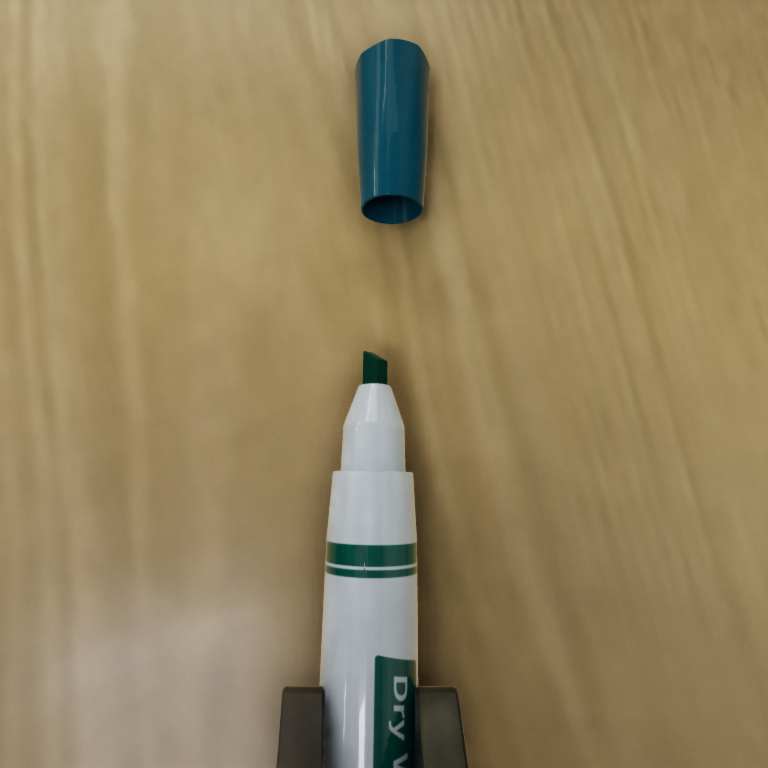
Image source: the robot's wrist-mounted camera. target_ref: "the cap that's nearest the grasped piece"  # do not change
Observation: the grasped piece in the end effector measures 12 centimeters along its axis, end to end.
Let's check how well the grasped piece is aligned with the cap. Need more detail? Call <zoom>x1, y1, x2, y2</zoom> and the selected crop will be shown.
<zoom>100, 160, 540, 600</zoom>
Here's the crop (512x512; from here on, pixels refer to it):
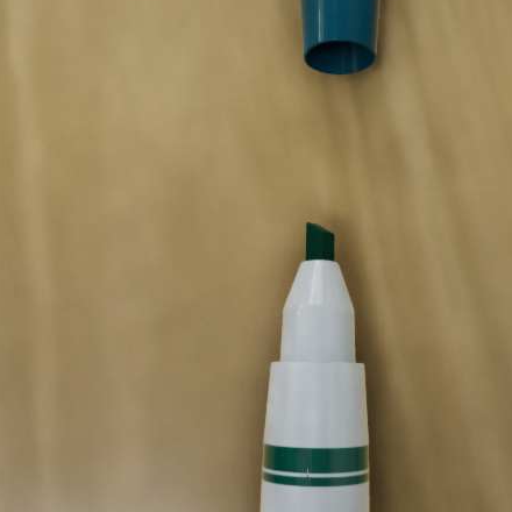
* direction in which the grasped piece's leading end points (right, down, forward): [0.02, -0.98, 0.19]
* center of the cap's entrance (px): (339, 58)
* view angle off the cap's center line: 63°
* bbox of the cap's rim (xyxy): [305, 40, 374, 73]
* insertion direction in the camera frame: [0.00, -0.99, 0.17]

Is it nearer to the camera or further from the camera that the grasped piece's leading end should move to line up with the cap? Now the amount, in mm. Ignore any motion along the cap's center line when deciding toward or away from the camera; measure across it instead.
further, 4 mm
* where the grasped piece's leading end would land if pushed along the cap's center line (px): (318, 48)
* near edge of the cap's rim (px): (340, 40)
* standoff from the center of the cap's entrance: 33 mm
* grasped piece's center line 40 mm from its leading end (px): (312, 458)
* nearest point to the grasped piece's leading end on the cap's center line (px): (339, 226)
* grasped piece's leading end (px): (317, 221)
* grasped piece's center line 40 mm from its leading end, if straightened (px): (315, 458)
